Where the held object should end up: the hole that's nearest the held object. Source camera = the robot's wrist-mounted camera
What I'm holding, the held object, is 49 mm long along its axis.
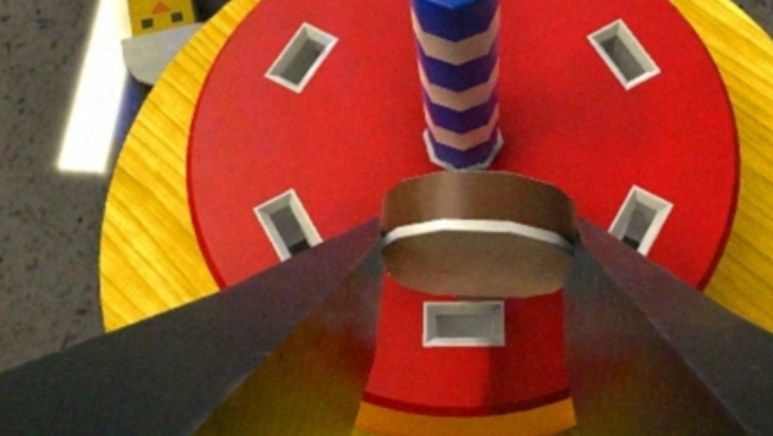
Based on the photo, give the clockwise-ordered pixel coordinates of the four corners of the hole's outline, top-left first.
(429, 307), (497, 307), (498, 339), (429, 340)
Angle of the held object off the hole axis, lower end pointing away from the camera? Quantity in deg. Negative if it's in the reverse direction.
4
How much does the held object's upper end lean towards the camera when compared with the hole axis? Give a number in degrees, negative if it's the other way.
4
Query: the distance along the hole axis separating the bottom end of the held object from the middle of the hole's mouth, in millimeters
1.6 mm
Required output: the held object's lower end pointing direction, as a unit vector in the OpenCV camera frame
[0.01, 0.29, 0.96]
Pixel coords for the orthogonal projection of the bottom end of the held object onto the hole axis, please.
(463, 321)
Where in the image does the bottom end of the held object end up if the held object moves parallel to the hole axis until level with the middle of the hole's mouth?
(481, 299)
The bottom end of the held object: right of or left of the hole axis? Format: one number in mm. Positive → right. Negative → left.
3.2
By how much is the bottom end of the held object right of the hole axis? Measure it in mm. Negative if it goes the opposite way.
3.2
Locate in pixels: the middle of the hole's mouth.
(463, 323)
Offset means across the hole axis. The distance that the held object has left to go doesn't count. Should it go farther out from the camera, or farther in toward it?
Farther in toward the camera, 4.3 mm.
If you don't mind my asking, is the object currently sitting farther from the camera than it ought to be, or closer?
farther
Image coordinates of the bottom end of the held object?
(481, 296)
